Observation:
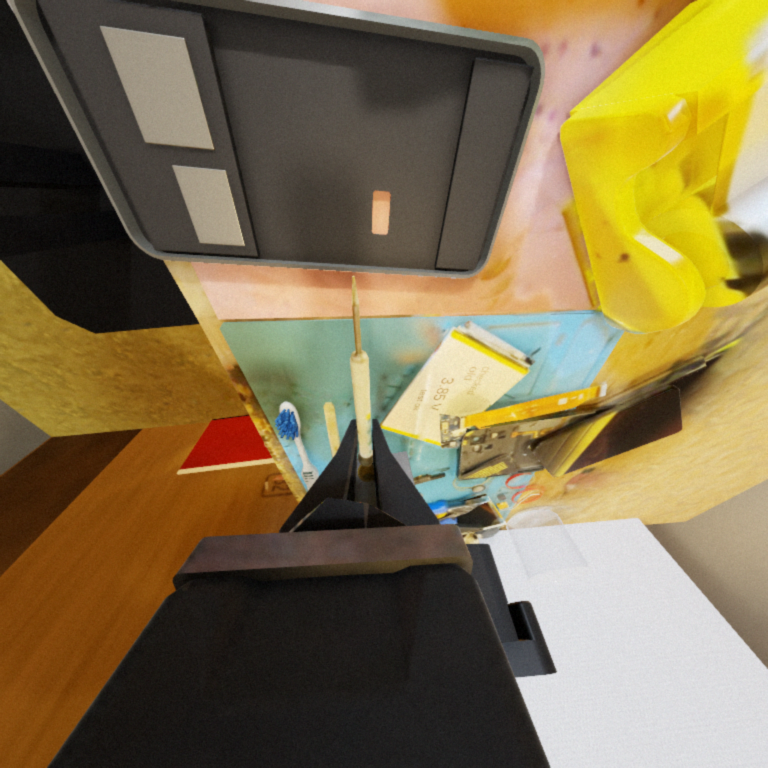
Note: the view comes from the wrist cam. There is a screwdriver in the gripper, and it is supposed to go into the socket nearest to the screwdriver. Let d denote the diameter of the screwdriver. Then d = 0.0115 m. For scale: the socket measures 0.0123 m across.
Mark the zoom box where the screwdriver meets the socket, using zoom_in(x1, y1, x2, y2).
zoom_in(310, 420, 410, 520)
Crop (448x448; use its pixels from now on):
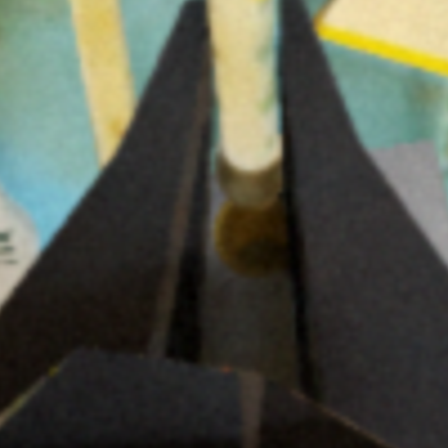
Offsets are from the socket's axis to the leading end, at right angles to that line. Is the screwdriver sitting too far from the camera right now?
Yes
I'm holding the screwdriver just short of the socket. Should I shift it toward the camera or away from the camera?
I should shift it toward the camera.
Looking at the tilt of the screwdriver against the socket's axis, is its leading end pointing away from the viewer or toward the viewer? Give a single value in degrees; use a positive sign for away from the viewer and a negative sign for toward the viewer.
-6
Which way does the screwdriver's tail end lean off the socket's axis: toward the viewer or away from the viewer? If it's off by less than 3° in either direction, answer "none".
Away
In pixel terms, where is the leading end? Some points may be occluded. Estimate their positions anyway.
[252, 185]
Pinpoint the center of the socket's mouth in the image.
[258, 230]
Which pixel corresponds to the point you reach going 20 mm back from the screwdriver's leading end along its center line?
[248, 123]
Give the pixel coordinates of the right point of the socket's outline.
[296, 225]
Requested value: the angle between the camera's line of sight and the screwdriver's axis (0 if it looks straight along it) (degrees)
26
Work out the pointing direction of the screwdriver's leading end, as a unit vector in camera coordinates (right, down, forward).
[-0.02, 0.70, 0.71]
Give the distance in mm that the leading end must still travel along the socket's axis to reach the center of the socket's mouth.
3.7 mm
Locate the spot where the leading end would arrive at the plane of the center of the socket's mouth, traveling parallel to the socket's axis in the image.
[253, 193]
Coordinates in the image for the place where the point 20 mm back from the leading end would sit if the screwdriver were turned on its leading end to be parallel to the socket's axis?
[247, 136]
